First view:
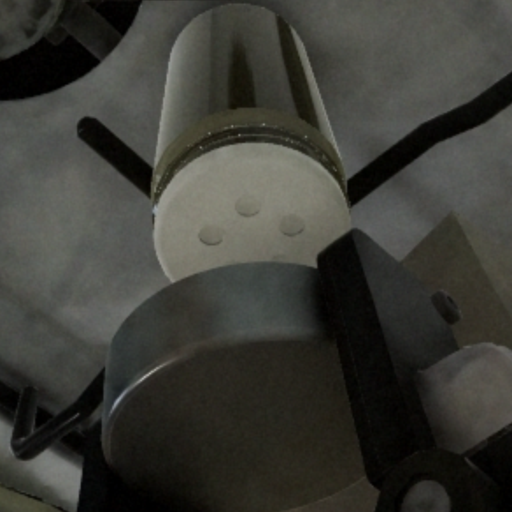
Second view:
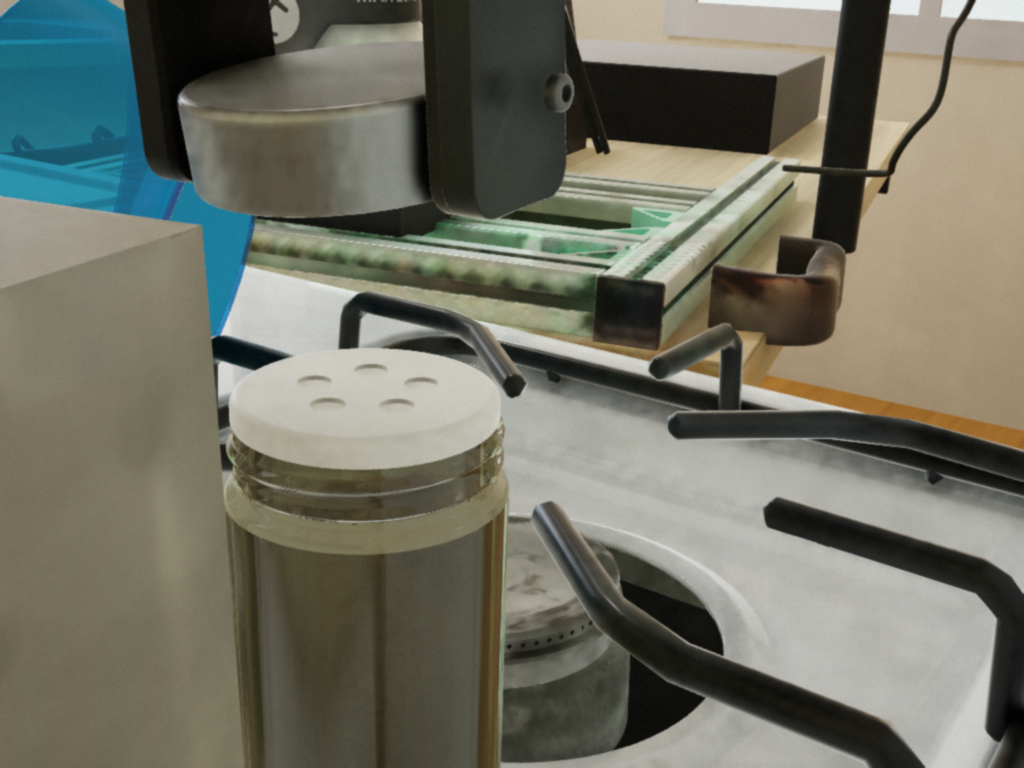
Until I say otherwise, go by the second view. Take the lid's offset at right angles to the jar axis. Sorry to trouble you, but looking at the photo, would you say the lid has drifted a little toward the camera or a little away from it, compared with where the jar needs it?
away

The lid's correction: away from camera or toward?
Toward the camera.

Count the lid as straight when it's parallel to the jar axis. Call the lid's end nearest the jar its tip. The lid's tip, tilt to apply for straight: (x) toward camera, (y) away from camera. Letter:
x

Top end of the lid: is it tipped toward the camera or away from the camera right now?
toward

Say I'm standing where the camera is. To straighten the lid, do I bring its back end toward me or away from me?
Away

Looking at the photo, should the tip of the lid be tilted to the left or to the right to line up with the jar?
To the left.

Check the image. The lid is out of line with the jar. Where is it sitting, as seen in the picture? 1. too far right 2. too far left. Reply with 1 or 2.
2

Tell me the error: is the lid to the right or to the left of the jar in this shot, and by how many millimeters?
To the left, 0.8 millimeters

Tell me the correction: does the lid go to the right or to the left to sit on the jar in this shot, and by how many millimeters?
To the right, 0.8 millimeters
